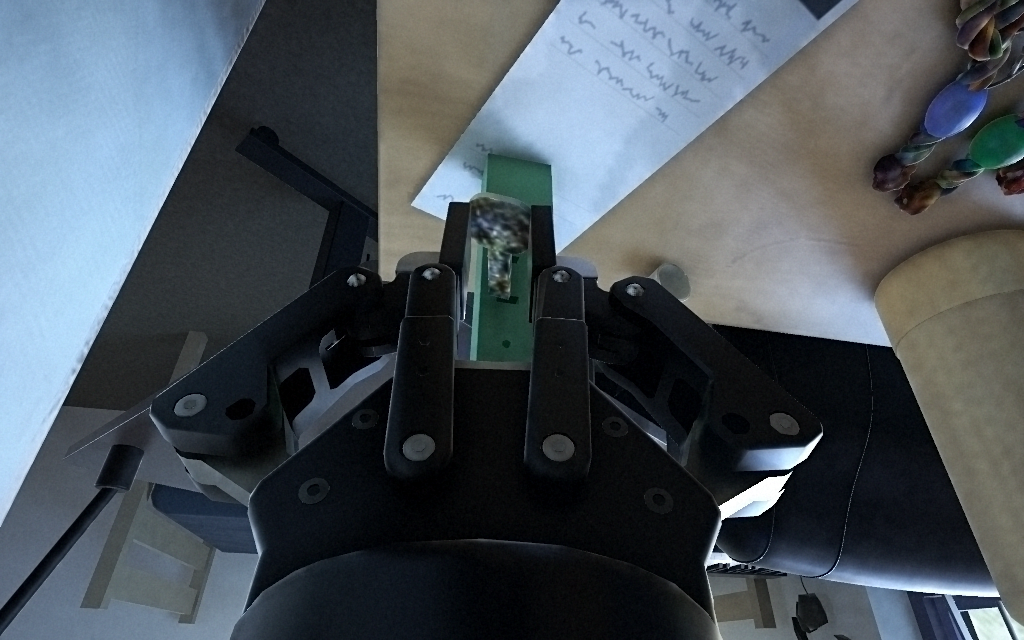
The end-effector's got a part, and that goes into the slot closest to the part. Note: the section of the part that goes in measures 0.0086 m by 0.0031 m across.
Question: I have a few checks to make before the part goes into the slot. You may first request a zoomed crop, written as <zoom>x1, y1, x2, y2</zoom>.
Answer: <zoom>450, 210, 550, 310</zoom>
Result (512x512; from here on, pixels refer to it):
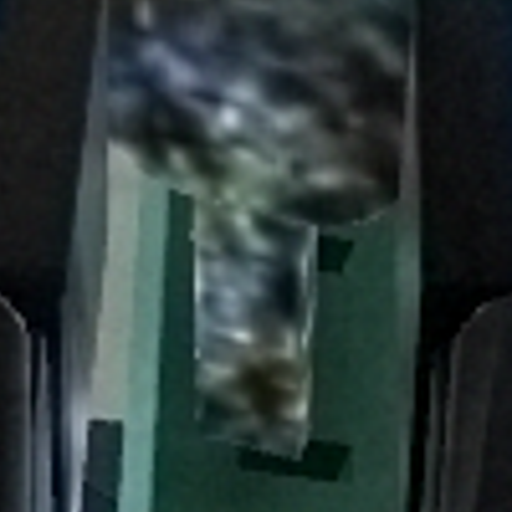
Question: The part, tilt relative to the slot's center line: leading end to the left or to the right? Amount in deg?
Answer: right, 11 degrees
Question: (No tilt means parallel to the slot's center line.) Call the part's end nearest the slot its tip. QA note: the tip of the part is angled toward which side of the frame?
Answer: Right
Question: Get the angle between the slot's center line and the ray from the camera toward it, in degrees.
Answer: 36 degrees
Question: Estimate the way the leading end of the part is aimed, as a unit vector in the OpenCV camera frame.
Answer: [-0.03, 0.54, 0.84]
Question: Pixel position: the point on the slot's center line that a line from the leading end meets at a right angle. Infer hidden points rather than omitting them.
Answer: (302, 438)
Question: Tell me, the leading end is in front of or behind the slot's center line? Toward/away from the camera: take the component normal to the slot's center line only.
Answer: in front
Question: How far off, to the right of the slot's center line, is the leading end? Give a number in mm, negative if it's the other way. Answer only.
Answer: -3.8
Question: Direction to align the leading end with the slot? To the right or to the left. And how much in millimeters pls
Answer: right, 3.8 mm
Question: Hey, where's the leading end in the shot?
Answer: (253, 433)
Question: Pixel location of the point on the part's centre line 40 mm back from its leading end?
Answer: (259, 86)
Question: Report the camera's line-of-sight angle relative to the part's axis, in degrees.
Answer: 35 degrees
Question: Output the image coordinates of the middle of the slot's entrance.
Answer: (295, 456)
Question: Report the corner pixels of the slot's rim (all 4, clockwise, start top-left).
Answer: (239, 428), (352, 444), (352, 484), (237, 468)
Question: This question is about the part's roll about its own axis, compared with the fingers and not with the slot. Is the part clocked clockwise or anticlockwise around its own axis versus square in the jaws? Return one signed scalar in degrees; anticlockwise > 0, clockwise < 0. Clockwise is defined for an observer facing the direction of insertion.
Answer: -14
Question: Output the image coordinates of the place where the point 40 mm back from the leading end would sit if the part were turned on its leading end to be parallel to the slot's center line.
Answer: (373, 100)
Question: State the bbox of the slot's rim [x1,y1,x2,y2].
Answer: [237, 428, 352, 484]
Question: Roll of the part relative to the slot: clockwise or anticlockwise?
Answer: clockwise
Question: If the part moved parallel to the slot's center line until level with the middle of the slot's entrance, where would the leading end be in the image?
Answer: (247, 451)
